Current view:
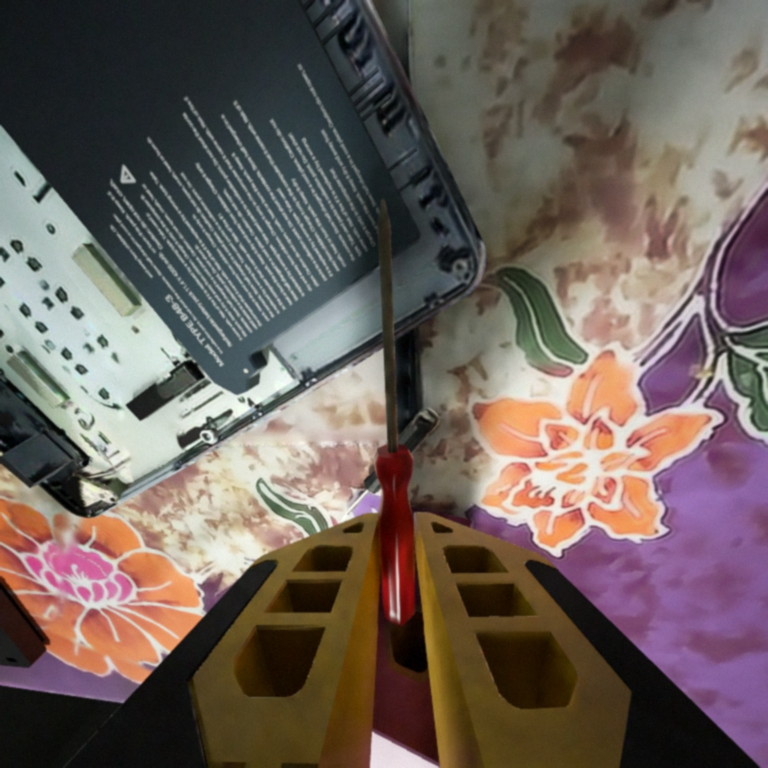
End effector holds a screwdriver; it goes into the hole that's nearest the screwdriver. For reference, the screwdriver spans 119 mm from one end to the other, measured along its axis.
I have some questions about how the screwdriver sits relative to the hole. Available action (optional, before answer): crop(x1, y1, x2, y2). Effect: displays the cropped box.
crop(280, 490, 480, 690)
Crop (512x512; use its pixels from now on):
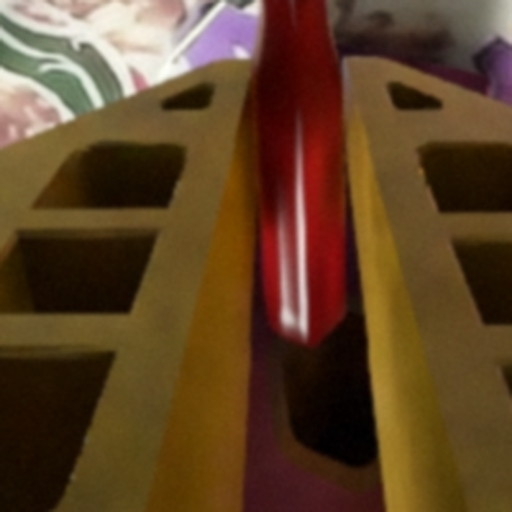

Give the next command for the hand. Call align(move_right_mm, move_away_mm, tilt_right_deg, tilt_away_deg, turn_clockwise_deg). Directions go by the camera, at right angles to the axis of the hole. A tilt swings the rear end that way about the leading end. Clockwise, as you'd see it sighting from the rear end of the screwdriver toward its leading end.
align(4.4, -3.1, -1, -6, 0)

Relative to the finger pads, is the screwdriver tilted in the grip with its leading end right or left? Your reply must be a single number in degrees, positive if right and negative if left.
0

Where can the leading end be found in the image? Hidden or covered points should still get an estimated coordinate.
[305, 316]

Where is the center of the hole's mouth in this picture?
[344, 379]

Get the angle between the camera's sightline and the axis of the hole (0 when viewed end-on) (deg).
28

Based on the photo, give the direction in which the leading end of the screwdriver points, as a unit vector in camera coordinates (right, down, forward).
[0.04, 0.97, 0.24]

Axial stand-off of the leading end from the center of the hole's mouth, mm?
7.0 mm
